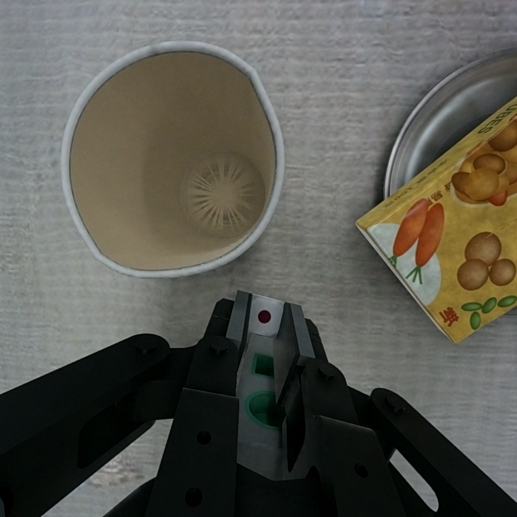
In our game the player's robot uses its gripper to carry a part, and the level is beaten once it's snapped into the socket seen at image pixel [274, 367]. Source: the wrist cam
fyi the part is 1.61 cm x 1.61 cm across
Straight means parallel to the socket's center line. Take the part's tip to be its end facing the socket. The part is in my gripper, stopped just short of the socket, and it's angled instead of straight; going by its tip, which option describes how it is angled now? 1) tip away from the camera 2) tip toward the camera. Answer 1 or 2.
2
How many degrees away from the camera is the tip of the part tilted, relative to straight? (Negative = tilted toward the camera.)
-13.6°
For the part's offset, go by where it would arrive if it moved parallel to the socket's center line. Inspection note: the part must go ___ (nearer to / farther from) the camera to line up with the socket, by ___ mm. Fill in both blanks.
Farther from, 16 mm
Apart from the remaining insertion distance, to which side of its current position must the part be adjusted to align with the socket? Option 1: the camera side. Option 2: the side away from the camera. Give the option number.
2
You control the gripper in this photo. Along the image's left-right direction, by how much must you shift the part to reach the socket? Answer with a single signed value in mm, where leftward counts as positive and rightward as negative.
-11 mm
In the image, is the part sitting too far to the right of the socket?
No
